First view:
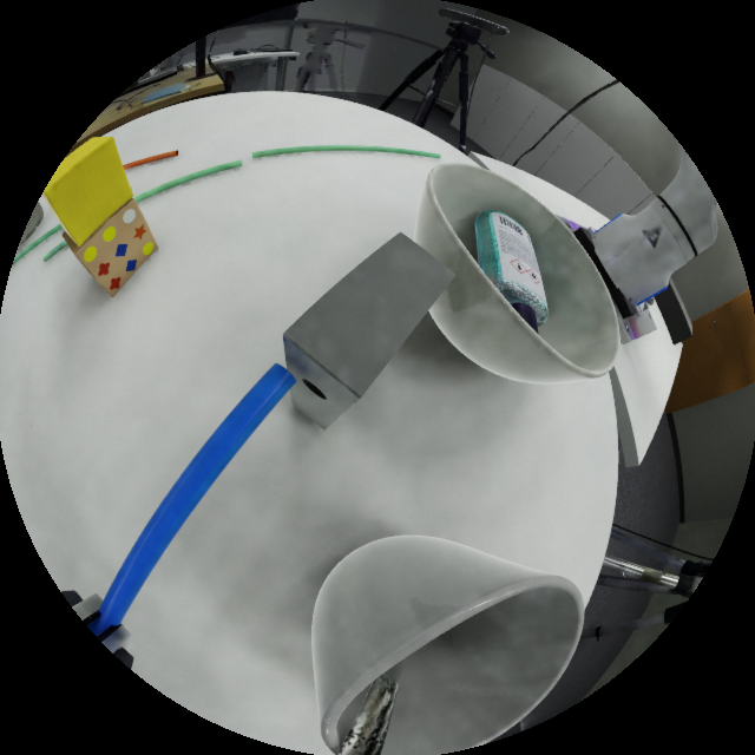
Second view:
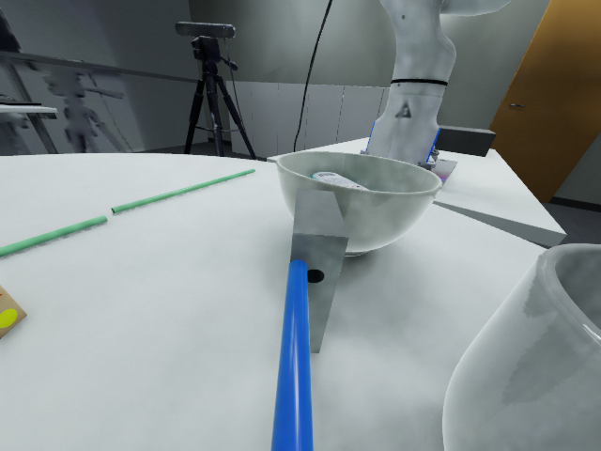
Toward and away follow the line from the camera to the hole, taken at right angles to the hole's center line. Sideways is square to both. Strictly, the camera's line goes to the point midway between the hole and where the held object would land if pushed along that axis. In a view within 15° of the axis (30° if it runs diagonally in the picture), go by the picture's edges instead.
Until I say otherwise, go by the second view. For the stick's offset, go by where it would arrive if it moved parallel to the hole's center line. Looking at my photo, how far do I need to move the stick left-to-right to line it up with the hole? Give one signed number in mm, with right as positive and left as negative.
+7.3 mm

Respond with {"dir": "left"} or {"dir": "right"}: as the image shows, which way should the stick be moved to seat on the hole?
{"dir": "right"}

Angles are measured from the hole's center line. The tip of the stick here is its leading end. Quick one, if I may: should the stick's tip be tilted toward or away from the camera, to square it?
Toward

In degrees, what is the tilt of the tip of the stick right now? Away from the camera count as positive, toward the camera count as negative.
+3°

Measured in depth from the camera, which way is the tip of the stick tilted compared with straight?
Away from the camera

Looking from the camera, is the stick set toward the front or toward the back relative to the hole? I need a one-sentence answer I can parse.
It is set toward the front.

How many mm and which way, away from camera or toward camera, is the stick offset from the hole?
8.9 mm toward the camera.

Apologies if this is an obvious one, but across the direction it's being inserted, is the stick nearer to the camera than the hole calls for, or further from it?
nearer
